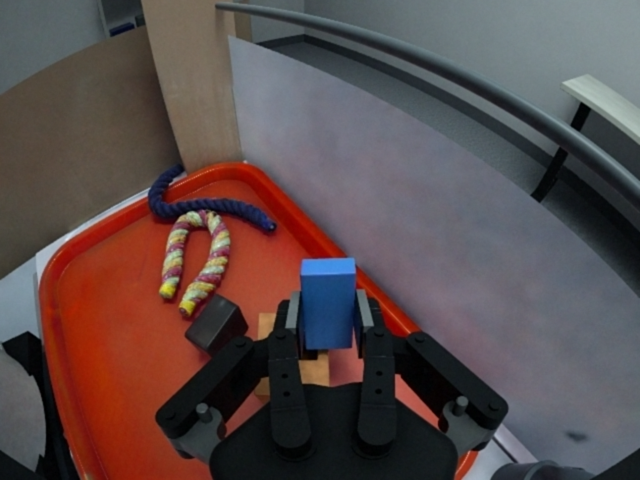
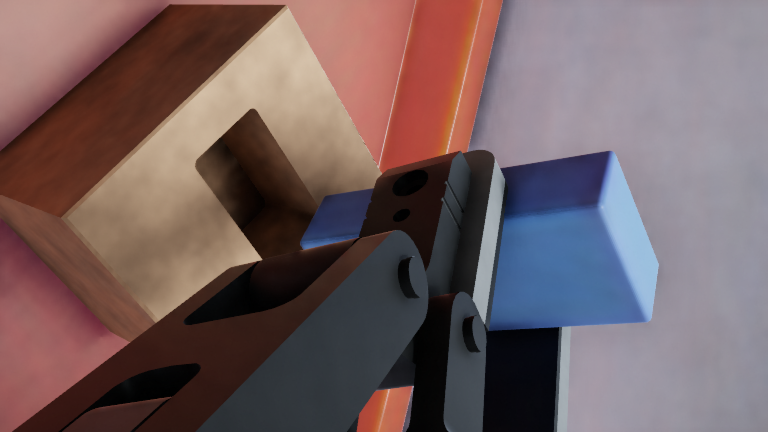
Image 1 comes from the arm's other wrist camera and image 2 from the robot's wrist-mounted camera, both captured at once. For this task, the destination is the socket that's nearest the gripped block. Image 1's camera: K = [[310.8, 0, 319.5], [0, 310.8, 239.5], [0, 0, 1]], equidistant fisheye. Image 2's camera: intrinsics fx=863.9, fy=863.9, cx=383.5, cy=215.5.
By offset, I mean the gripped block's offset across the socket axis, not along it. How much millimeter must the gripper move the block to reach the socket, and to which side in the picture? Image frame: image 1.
23.2 mm to the left

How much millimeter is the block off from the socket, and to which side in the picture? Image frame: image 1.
23.2 mm to the right

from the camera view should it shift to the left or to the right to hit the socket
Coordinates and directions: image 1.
to the left

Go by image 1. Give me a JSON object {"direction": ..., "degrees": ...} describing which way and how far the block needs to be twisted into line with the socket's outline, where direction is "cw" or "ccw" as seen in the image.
{"direction": "ccw", "degrees": 2}

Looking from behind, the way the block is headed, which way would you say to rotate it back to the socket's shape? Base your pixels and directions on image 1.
Counterclockwise.

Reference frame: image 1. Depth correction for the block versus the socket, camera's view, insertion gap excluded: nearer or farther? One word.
nearer

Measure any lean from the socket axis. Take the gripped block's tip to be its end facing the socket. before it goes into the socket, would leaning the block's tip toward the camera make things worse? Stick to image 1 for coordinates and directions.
yes

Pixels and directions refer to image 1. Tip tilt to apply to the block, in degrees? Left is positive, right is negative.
+3°
